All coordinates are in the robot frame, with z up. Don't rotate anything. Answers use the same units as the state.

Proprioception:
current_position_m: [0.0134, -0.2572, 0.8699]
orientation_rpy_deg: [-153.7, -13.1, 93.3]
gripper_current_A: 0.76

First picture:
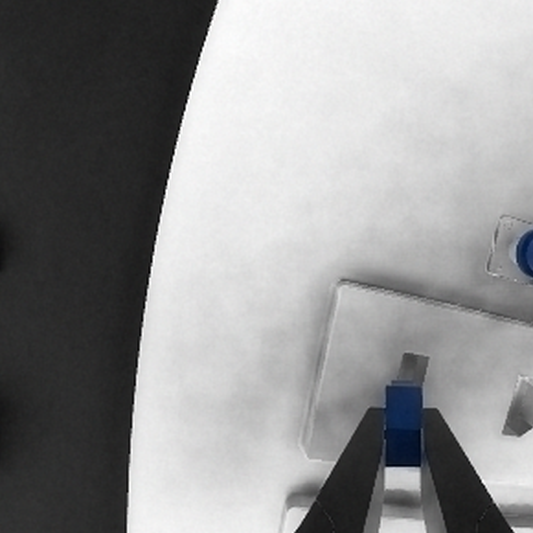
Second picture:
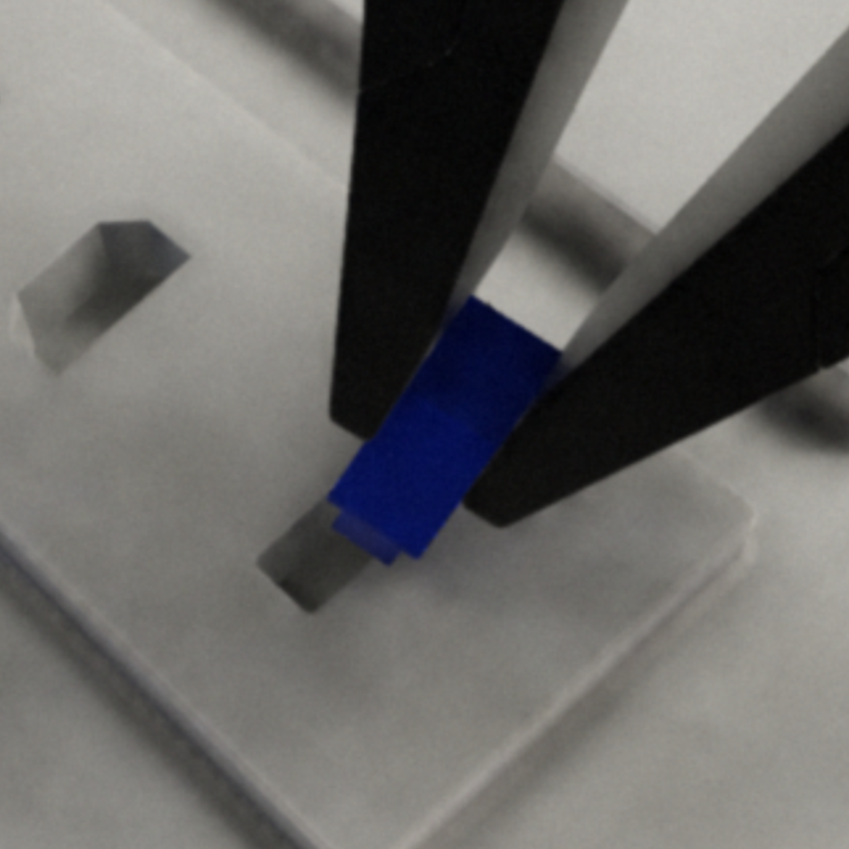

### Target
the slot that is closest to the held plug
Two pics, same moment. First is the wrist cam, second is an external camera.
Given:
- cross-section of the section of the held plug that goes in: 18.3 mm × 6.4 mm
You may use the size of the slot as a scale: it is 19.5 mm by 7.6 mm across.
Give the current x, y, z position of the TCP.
[0.0134, -0.2572, 0.8699]
